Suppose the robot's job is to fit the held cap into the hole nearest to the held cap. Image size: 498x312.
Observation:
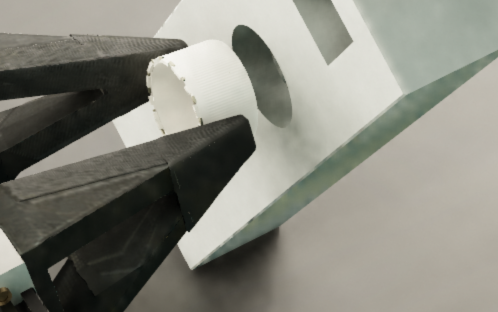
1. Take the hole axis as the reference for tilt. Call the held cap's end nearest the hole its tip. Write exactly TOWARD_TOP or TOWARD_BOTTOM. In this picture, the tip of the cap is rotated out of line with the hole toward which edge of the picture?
TOWARD_BOTTOM
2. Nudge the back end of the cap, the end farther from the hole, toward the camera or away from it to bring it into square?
Away from it
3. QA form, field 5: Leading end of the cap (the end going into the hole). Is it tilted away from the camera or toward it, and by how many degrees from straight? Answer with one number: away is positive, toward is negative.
3.6°
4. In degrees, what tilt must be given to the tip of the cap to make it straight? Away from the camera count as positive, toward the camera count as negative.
-3.6°
